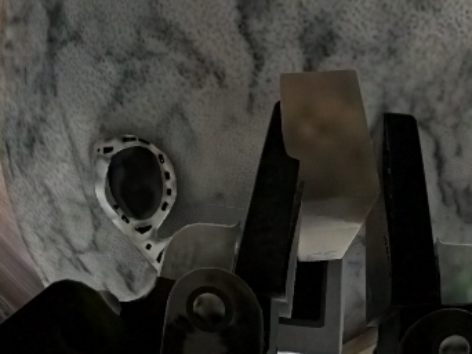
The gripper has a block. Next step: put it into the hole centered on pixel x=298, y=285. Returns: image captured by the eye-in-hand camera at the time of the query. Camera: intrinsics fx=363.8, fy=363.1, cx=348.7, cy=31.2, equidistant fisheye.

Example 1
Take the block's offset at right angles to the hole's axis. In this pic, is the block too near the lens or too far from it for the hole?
Too far

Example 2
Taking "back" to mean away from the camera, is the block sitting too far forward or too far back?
too far back

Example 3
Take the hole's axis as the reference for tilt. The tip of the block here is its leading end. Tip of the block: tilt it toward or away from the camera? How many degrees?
Toward, 13.1°

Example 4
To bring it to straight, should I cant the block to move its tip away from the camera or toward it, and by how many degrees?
Tip toward the camera, 13.1°

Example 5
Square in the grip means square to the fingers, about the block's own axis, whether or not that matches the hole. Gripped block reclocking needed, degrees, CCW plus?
-11.8°

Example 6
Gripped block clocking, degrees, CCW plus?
+11.8°

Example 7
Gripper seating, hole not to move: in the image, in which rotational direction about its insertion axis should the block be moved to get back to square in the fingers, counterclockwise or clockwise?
Clockwise

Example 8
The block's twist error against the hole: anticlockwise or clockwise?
The twist error is anticlockwise.

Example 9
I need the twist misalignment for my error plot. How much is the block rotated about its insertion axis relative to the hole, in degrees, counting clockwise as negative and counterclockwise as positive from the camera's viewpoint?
10.5°

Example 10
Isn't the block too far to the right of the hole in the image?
Yes

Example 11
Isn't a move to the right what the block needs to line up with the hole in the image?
No

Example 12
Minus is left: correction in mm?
-12 mm
